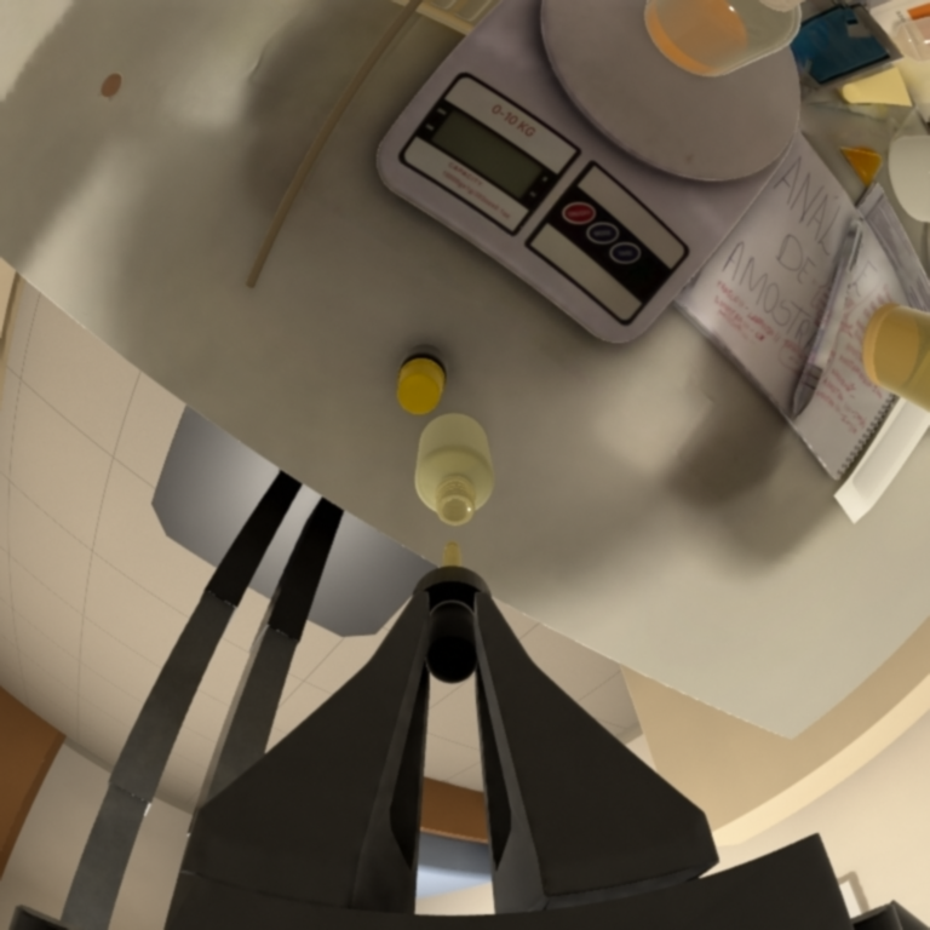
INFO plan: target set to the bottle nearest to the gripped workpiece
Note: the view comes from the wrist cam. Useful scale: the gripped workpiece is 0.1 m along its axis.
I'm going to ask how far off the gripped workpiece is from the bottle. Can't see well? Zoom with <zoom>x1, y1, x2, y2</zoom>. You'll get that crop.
<zoom>380, 480, 510, 610</zoom>
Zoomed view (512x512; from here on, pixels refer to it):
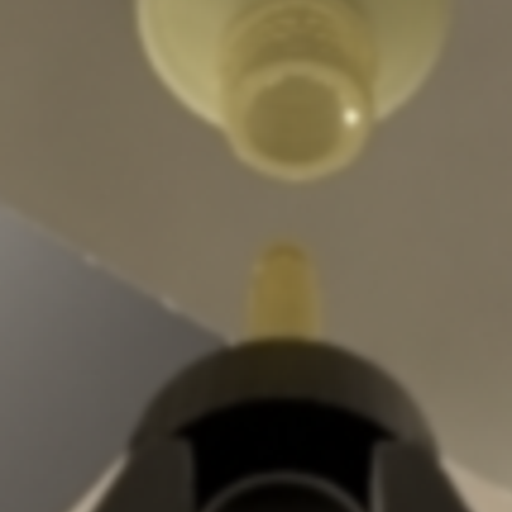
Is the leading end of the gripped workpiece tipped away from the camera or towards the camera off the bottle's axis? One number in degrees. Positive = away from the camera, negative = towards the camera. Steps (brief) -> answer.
If it were straight, the gripped workpiece would be seen about 36° from end-on
It's seen about 16° from end-on
Its tail end leans 36 - 16 = 20° towards the camera, so its leading end points away from the camera
Answer: 20
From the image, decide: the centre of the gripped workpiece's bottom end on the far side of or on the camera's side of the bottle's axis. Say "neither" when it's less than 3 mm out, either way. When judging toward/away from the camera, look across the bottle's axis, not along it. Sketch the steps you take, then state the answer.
Leading end at [284, 261], bottle at [297, 120]
Gap along the axis ≈ 19.5 mm
Pushed straight in, it lands at [283, 161]
Its miss has a component of 41.1 px away from the camera
Scale that way ≈ 7.31 px/mm
Offset = 41.1 / 7.31 = 5.6 mm
Answer: Far side
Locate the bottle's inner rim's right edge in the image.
[347, 119]
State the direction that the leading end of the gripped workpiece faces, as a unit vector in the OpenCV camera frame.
[-0.03, -0.10, 1.00]
